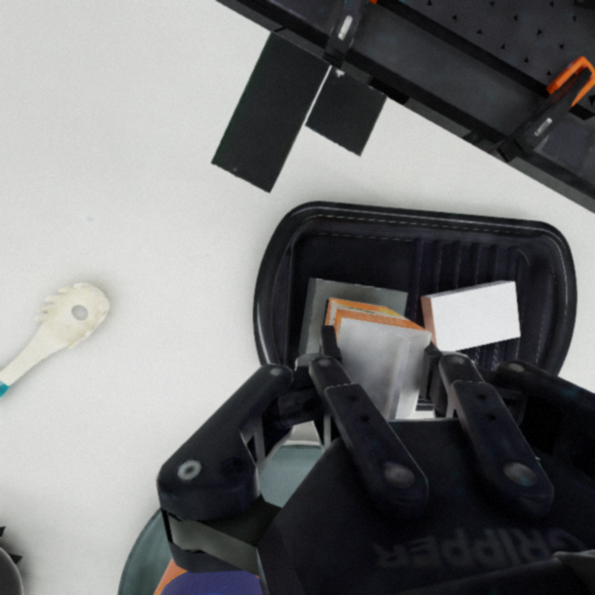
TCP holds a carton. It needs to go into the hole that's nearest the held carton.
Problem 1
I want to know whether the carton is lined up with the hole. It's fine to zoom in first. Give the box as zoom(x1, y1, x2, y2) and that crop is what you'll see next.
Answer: zoom(220, 190, 490, 460)
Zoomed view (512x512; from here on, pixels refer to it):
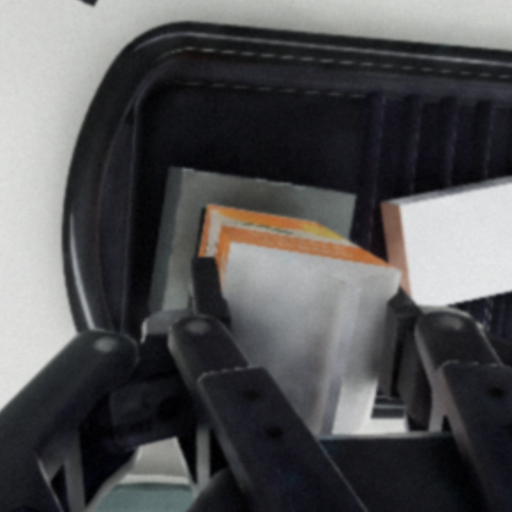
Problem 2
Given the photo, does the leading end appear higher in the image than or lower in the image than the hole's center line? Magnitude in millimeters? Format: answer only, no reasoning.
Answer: higher, 2.4 mm
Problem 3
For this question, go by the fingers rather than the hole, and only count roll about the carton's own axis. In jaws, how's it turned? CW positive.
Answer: +11°
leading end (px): (252, 263)
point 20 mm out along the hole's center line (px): (263, 277)
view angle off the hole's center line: 20 degrees
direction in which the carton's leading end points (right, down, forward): [0.03, -0.11, 0.99]
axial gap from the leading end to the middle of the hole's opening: 8.3 mm
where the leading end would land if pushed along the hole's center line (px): (246, 259)
